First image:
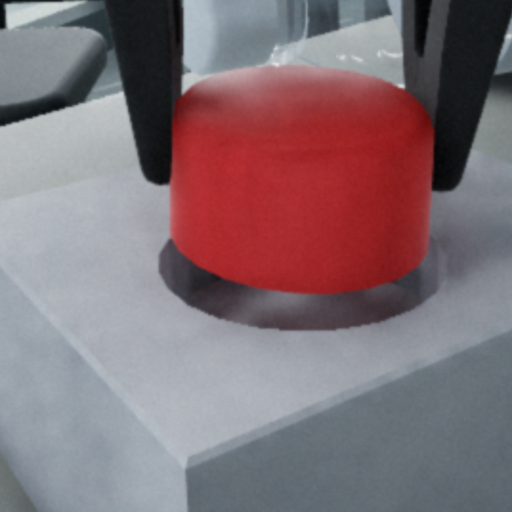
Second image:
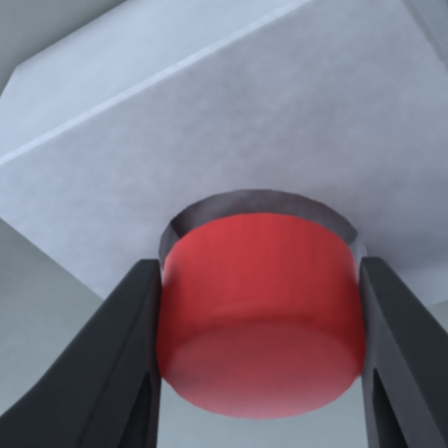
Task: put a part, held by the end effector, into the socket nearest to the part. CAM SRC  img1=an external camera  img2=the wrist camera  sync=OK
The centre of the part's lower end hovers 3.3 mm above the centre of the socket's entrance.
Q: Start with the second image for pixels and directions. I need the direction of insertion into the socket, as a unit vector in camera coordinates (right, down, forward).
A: [0.05, -0.59, 0.81]
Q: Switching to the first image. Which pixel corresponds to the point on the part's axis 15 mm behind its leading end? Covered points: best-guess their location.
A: (299, 106)
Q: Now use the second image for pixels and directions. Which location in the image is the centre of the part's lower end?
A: (260, 275)
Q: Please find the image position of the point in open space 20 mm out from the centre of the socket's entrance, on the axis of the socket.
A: (255, 379)
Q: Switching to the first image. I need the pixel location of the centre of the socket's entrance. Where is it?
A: (299, 256)
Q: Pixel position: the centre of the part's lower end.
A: (296, 227)
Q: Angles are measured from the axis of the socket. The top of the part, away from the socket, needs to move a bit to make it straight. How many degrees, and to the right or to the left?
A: 4° to the left
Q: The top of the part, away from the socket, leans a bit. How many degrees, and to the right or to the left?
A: 4° to the right
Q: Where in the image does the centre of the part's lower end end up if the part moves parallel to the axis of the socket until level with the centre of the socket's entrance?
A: (298, 253)
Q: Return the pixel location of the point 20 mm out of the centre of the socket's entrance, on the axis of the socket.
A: (293, 92)
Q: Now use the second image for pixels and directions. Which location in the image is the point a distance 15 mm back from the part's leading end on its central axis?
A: (261, 367)
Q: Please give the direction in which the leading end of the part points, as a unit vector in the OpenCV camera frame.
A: [-0.01, -0.61, 0.79]
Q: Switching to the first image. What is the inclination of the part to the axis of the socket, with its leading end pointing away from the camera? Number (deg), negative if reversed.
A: 1
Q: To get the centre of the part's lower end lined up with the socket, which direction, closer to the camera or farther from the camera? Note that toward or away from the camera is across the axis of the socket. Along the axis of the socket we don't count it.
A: Closer
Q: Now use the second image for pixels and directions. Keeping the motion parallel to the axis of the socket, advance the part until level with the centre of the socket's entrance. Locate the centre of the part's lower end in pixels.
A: (261, 258)
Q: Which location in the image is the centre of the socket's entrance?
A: (262, 261)
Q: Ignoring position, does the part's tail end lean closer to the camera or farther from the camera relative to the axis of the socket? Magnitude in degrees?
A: Farther, 1°
